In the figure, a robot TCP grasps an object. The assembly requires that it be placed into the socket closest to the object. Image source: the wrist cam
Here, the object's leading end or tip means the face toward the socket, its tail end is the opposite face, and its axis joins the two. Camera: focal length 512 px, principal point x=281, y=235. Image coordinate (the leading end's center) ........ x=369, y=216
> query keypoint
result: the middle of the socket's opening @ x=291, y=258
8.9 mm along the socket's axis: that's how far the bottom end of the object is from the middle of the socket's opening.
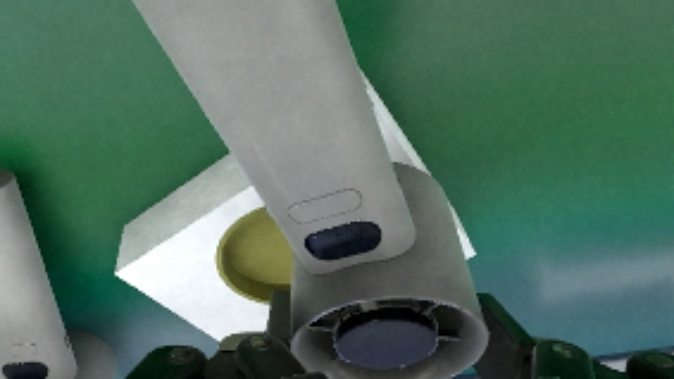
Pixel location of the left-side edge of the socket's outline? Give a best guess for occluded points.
x=224, y=272
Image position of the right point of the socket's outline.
x=360, y=243
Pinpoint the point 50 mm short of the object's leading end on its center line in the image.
x=385, y=339
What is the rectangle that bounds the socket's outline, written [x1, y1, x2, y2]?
[221, 205, 360, 302]
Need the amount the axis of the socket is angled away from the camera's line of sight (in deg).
47°
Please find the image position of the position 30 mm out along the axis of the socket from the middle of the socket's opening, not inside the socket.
x=299, y=317
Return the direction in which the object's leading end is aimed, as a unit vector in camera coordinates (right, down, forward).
[0.02, -0.76, 0.65]
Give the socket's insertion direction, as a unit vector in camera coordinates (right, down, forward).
[-0.08, -0.69, 0.72]
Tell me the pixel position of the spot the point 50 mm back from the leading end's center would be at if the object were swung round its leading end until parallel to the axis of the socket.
x=405, y=330
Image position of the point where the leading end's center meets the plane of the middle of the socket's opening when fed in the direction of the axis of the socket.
x=364, y=201
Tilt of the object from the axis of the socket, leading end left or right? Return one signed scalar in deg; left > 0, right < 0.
-7
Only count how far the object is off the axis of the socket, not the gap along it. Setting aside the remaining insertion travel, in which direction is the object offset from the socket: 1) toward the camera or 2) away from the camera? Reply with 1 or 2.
1
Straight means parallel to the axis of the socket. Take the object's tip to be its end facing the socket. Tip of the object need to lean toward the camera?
No
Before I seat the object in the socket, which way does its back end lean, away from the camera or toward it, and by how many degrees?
Away from the camera, by 4 degrees.
